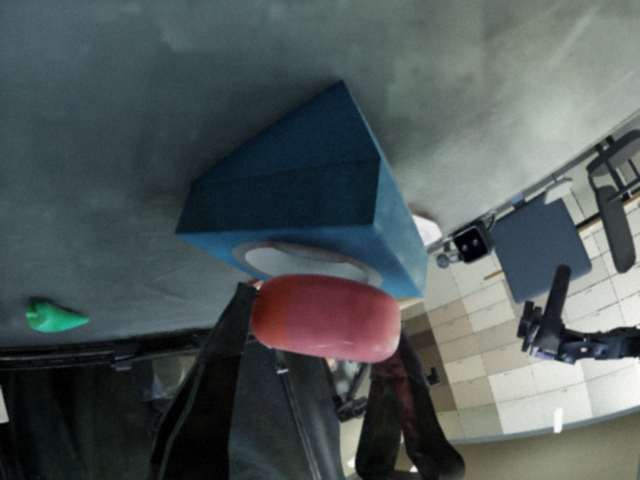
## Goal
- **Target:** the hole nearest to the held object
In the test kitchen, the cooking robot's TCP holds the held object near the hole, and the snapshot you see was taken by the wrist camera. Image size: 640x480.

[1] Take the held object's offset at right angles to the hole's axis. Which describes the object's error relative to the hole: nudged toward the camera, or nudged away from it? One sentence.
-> It's nudged toward the camera.
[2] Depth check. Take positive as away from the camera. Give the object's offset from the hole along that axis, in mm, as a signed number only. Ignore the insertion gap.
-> -30.8
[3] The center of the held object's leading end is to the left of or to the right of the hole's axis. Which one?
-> Right
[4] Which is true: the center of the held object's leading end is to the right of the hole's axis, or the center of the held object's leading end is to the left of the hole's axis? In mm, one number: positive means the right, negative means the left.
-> 12.5
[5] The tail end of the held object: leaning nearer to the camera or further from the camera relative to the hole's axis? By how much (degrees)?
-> 0.8 degrees nearer
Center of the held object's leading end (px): [330, 290]
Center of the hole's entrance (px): [306, 271]
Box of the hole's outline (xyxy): [245, 247, 368, 288]
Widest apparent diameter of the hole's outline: 126 px
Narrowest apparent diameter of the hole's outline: 33 px
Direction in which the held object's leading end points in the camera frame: [0.16, -0.92, 0.37]
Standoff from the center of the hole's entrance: 14.2 mm
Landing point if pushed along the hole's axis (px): [336, 257]
